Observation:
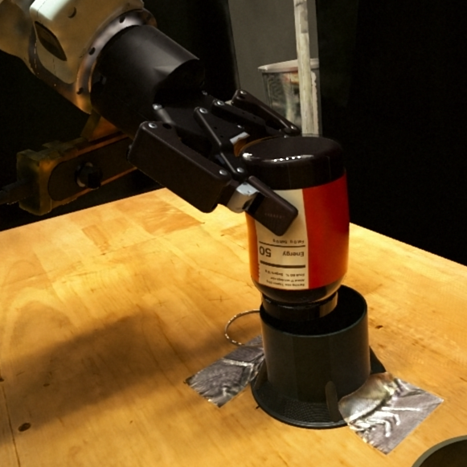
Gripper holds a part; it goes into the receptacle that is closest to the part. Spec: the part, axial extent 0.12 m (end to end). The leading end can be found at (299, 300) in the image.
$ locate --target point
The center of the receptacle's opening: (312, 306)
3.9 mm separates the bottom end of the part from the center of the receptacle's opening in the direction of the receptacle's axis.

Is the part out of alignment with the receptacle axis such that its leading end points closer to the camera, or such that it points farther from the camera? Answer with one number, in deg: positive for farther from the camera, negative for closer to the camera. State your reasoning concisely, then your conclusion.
If it were straight, the part would be seen about 60° from end-on
It's seen about 59° from end-on
Its rear end leans 60 - 59 = 1° closer to the camera, so its leading end points farther from the camera
So: 1
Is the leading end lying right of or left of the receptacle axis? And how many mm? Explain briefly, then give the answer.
Leading end at (299, 300), receptacle at (312, 306)
Gap along the axis ≈ 3.9 mm
Pushed straight in, it lands at (299, 305)
Its miss has a component of 12.8 px left
Scale that way ≈ 1.35 px/mm
Offset = 12.8 / 1.35 = 9.5 mm
So: left, 9.5 mm
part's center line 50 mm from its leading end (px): (294, 239)
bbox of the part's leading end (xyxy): [262, 282, 337, 321]
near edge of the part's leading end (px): (300, 321)
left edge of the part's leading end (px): (261, 302)
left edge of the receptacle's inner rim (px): (261, 309)
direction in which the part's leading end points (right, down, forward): [0.10, 0.93, 0.35]
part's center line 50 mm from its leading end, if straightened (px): (293, 239)
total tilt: 1°
